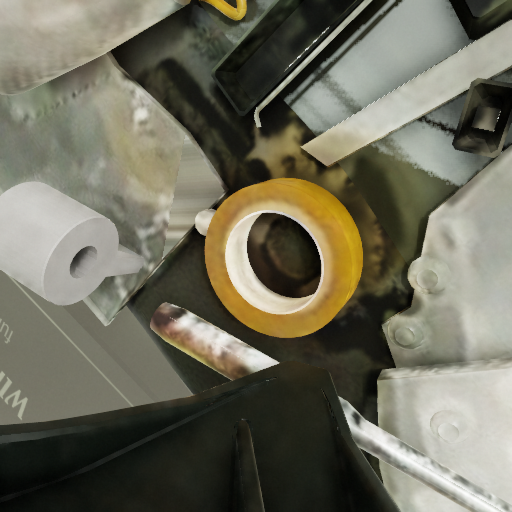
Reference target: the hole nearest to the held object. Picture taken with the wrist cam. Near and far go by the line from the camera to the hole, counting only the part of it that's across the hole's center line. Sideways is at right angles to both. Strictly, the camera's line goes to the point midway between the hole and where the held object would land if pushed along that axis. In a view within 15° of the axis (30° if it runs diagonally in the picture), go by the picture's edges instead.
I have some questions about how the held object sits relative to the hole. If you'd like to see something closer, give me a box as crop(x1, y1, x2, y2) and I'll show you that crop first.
crop(30, 140, 300, 410)
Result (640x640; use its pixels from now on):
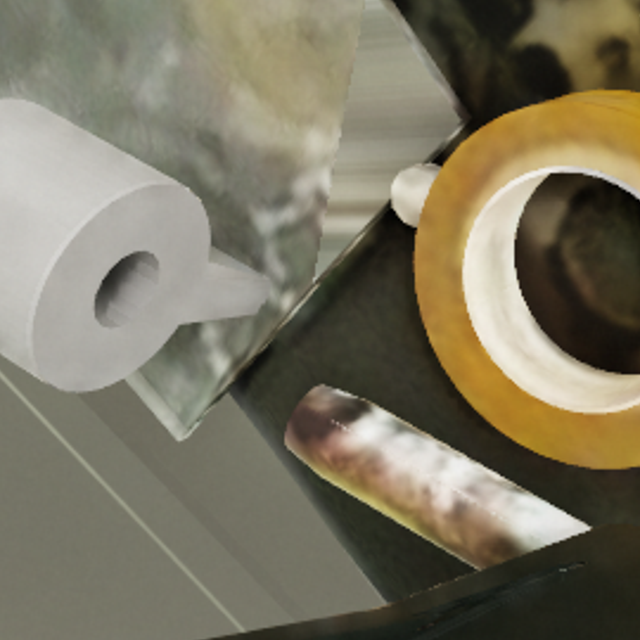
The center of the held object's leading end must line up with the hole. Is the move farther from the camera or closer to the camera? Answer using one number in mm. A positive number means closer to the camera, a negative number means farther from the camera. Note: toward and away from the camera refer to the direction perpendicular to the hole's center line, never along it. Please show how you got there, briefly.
Leading end at [307, 416], hole at [127, 289]
Gap along the axis ≈ 34.9 mm
Pushed straight in, it lands at [104, 292]
Its miss has a component of 17.7 px closer to the camera
Scale that way ≈ 4.39 px/mm
Offset = 17.7 / 4.39 = 4.0 mm
Answer: -4.0
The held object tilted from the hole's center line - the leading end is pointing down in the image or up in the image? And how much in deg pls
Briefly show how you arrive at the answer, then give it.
Leading end at [307, 416]
20 mm back along its center line: [440, 493]
If it were straight, that would be at [438, 496]
The difference has a component of 3.3 px up in the image
At about 8.54 px/mm, that's 3.3 / 8.54 = 0.4 mm
Its back end leans asin(0.4 / 20) = 1° that way, so its leading end points down in the image
Answer: down, 1°
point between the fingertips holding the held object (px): [569, 575]
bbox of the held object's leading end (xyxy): [283, 383, 331, 450]
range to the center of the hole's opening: 16.8 cm
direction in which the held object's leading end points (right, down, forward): [-0.85, -0.42, 0.31]
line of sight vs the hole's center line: 55°
